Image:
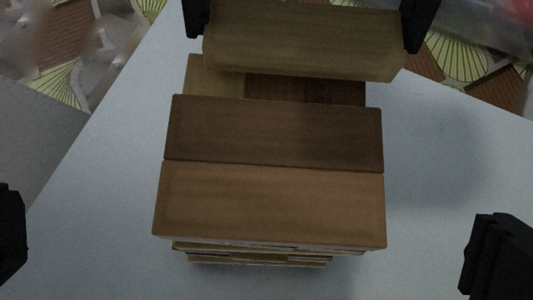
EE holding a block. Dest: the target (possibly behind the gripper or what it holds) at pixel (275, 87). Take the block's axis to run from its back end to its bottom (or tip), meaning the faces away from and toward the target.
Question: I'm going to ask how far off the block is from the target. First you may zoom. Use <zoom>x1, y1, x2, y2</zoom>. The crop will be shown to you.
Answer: <zoom>170, 0, 430, 260</zoom>
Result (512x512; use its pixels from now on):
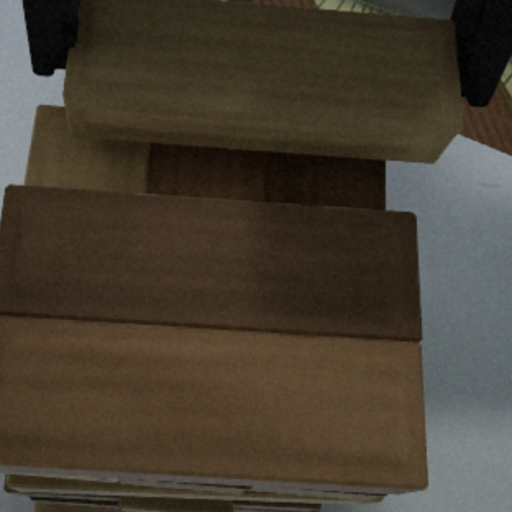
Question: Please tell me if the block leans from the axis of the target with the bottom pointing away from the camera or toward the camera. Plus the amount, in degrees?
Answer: 0°
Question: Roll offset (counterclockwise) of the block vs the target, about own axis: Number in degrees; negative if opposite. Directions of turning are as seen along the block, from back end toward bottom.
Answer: 1
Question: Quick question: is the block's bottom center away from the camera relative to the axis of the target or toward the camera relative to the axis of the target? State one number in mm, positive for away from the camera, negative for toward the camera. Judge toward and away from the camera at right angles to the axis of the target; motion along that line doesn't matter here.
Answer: 15
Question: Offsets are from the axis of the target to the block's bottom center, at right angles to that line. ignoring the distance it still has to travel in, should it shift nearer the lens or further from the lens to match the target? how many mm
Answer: nearer the lens, 15 mm
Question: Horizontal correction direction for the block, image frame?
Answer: left
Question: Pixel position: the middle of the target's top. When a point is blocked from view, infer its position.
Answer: [207, 173]
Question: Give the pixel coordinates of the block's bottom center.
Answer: [255, 99]
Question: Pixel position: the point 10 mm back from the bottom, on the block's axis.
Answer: [264, 66]
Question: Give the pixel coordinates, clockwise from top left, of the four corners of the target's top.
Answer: [151, 113], [270, 123], [267, 235], [141, 225]
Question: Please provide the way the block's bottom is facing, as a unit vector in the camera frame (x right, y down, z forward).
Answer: [-0.06, 0.32, 0.95]
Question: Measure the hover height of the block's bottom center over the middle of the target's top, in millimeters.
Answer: 3 mm
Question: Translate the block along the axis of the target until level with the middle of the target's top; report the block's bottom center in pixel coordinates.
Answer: [253, 107]
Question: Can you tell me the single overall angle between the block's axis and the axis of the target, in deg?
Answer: 1°
